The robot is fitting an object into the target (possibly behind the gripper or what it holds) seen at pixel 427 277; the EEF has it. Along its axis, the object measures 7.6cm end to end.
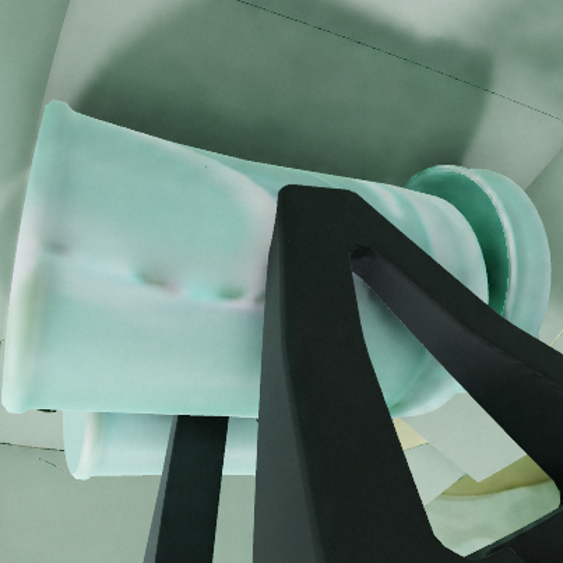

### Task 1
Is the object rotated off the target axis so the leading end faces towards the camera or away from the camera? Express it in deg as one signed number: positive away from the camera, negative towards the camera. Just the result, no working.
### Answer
-0.4

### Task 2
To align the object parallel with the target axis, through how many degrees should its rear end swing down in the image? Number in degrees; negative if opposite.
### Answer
+0.2

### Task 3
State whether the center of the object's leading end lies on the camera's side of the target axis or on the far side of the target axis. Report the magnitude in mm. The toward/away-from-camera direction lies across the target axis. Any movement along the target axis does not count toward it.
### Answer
3 mm to the camera's side

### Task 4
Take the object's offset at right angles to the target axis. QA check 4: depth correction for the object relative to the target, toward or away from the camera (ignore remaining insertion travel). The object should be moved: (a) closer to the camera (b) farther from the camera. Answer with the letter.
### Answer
b

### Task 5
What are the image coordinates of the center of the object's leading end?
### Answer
(407, 304)

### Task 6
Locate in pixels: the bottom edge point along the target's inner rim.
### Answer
(416, 385)

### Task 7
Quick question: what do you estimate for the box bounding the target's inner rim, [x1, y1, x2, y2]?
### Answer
[366, 170, 507, 384]

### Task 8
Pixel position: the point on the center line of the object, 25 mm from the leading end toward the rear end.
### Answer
(301, 295)

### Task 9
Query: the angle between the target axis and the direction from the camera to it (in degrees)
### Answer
50.3

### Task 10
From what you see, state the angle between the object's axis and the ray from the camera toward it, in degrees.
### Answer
52.3

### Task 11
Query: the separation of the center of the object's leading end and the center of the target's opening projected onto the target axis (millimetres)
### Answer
7

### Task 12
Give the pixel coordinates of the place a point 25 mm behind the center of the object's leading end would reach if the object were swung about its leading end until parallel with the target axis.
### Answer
(301, 296)

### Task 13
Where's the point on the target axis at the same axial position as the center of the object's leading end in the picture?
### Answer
(402, 275)

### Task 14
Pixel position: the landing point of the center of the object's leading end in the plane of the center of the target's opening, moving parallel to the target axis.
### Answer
(433, 306)
